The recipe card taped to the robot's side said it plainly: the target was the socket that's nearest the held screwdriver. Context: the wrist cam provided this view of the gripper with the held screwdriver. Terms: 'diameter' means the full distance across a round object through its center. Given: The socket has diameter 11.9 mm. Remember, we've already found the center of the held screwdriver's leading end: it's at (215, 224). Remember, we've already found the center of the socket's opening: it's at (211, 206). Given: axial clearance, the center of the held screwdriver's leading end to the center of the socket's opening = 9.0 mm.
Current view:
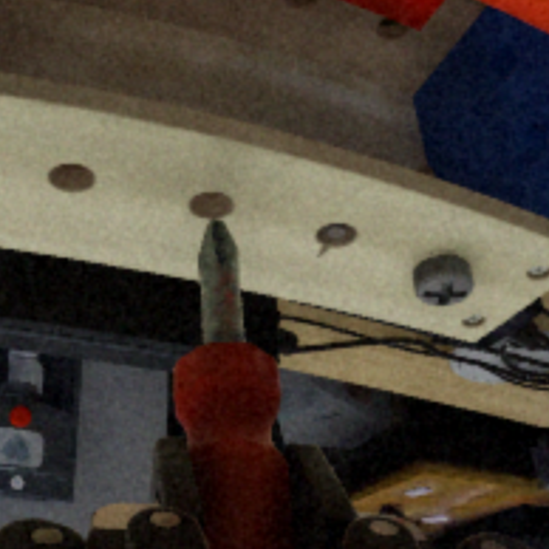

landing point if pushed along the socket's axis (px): (214, 198)
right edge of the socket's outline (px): (232, 205)
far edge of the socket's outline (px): (211, 218)

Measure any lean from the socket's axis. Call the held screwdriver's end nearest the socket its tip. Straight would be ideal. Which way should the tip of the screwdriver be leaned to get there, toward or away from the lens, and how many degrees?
Toward the lens, 12.6°

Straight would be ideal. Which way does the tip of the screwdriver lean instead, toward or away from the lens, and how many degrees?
Away from the lens, 12.6°
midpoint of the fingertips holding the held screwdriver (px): (229, 479)

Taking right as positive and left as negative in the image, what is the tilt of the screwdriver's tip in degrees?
-2.0°
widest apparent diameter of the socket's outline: 43 px
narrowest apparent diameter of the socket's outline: 25 px
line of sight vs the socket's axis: 53.3°
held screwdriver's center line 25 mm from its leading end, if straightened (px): (217, 302)
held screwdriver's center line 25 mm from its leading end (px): (220, 289)
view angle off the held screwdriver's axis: 42.0°

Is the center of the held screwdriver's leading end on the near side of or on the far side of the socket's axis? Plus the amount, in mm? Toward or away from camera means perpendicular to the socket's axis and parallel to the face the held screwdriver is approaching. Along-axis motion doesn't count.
near side, 4 mm
